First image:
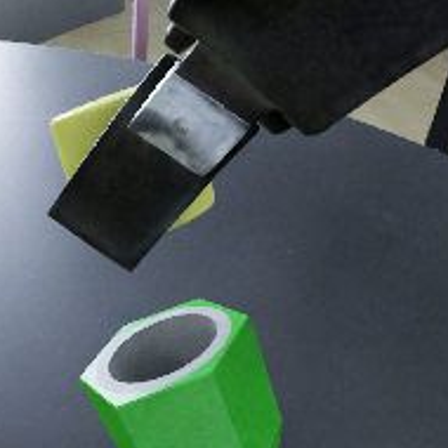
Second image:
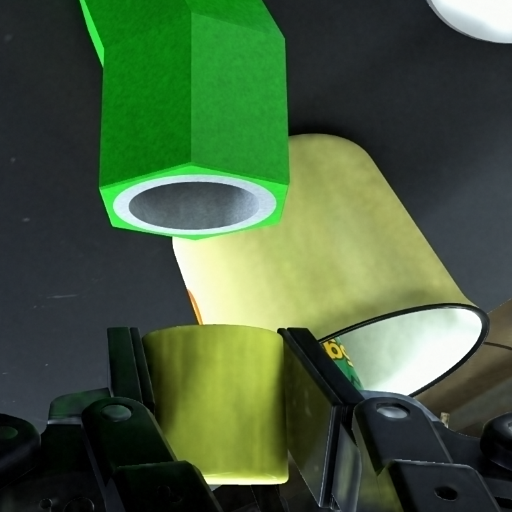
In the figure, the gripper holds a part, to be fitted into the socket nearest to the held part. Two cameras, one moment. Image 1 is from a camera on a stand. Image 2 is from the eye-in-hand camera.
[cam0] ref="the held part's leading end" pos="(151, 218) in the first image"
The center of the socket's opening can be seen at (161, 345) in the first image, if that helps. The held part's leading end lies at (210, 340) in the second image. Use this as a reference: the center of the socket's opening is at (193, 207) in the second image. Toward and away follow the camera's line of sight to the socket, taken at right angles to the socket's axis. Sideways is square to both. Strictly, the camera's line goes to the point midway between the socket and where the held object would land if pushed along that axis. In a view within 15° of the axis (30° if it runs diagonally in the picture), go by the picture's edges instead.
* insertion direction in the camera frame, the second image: [0.04, -0.96, 0.26]
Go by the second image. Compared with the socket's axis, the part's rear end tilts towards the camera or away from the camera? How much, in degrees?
towards, 1°
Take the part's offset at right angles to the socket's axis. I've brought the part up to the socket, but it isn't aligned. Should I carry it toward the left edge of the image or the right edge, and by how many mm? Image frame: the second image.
The left edge, 4 mm
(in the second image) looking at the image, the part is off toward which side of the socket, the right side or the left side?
the right side
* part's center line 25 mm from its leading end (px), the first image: (121, 114)
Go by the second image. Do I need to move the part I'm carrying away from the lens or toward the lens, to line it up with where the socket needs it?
I need to move it away from the lens.
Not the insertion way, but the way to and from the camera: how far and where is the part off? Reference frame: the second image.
9 mm too close to the camera
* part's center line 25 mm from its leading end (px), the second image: (213, 458)
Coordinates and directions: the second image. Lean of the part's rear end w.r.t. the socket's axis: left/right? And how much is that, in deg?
right, 1°
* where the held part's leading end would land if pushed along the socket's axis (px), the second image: (210, 192)
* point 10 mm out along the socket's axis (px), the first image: (148, 313)
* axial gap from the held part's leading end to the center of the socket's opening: 34 mm
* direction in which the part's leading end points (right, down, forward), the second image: [0.03, -0.96, 0.28]
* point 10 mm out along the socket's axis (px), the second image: (193, 247)
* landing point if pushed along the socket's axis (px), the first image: (194, 341)
